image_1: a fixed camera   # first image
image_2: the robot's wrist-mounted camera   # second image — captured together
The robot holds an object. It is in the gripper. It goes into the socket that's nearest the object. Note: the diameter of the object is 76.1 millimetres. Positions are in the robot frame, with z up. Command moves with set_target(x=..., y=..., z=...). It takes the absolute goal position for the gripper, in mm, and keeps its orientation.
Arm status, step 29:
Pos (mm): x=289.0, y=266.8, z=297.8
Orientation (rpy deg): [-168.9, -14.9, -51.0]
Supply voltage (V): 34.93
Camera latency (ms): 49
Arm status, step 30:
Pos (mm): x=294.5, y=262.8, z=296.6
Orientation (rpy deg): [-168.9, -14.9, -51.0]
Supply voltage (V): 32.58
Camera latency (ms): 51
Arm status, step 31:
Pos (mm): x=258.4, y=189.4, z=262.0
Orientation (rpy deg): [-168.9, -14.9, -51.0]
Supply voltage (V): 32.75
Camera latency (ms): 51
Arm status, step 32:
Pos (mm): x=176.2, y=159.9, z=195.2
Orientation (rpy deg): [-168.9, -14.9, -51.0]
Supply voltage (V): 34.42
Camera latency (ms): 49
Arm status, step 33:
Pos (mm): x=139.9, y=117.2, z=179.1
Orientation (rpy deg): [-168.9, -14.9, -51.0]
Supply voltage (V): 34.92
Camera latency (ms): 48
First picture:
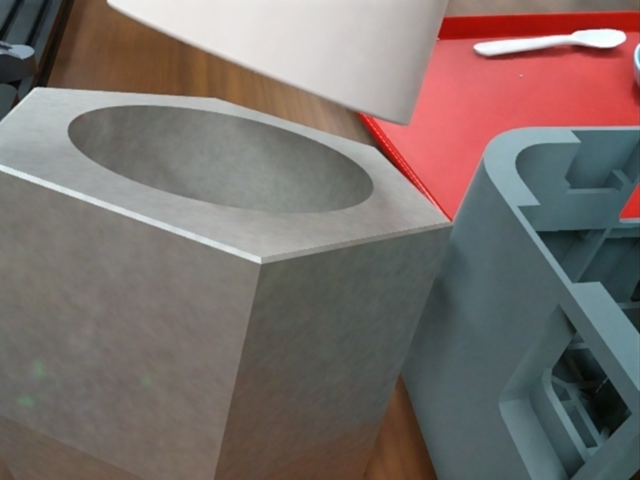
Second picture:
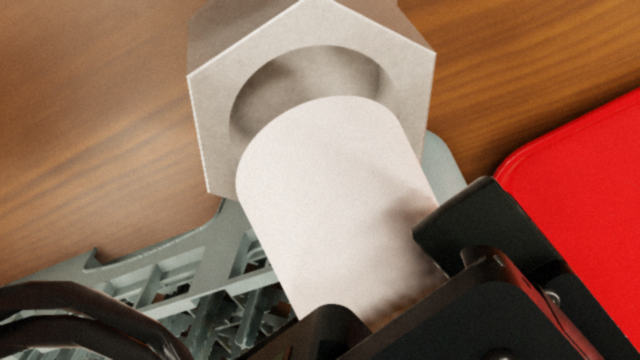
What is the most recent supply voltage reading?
34.92 V
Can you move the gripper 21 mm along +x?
set_target(x=160.9, y=117.2, z=179.1)
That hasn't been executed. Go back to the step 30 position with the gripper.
set_target(x=294.5, y=262.8, z=296.6)
